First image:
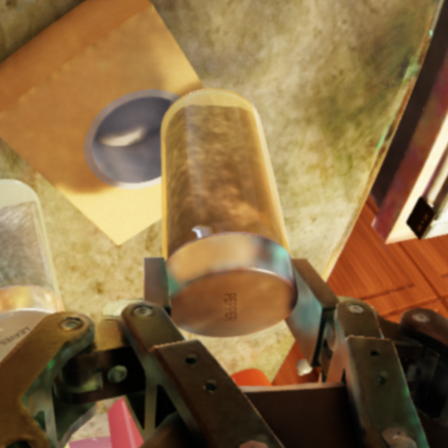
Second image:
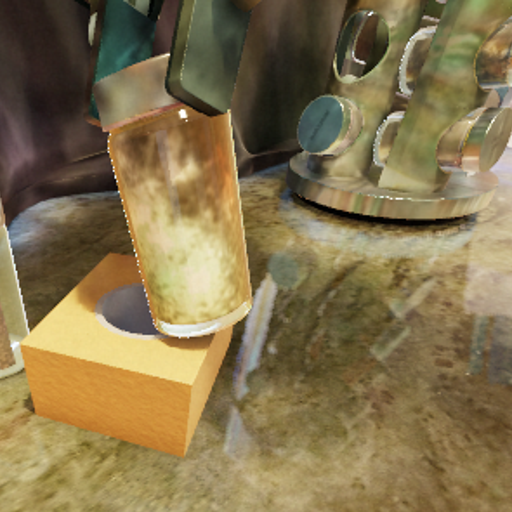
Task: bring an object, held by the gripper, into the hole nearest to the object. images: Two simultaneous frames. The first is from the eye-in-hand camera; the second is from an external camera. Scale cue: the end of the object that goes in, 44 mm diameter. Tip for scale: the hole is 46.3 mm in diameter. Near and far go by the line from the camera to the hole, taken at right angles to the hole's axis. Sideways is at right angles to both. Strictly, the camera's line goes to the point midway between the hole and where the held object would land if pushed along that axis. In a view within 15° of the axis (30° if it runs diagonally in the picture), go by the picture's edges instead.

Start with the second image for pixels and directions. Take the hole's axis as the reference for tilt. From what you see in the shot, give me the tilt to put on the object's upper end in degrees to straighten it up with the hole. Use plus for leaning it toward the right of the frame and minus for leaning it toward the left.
16°
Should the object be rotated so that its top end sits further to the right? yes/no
yes
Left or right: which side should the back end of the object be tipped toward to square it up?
Right
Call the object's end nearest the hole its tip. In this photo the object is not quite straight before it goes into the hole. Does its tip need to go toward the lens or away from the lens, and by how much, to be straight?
Away from the lens, 9°
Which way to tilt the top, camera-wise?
Toward the camera.
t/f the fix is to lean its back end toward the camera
true
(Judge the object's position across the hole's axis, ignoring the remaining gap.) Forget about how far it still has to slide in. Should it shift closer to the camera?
No
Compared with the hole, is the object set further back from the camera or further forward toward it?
Further forward
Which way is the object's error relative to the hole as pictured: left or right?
Right
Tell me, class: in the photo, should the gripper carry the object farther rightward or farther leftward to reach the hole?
It should carry it farther leftward.
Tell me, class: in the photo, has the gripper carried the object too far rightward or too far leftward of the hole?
It has carried it too far rightward.
